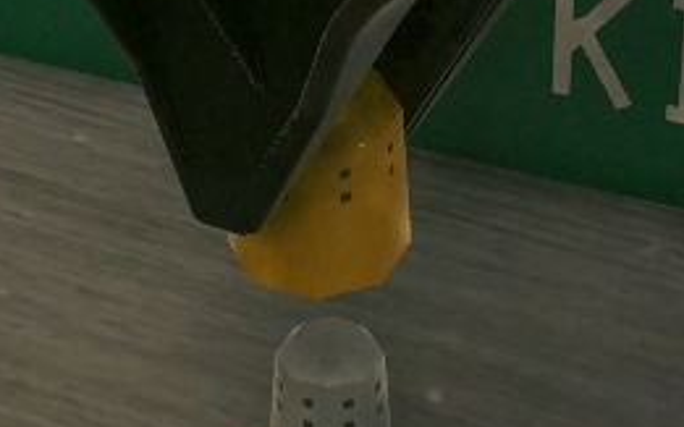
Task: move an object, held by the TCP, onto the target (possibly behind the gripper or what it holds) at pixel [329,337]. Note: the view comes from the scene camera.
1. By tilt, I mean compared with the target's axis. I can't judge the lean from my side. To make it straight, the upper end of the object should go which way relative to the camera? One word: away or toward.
away
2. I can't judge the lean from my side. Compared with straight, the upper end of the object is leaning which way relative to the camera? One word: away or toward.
toward
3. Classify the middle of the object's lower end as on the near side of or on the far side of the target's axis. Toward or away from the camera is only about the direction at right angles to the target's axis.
near side
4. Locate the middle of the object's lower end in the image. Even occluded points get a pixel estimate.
(319, 243)
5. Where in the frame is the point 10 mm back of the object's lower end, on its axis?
(317, 189)
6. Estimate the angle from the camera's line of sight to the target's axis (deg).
54
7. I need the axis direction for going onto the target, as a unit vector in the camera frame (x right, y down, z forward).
[0.04, 0.83, 0.56]
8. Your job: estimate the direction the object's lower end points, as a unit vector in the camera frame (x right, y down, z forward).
[0.06, 0.79, 0.61]
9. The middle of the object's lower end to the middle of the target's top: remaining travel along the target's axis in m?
0.0184 m
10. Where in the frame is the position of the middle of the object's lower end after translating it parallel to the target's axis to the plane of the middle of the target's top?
(320, 342)
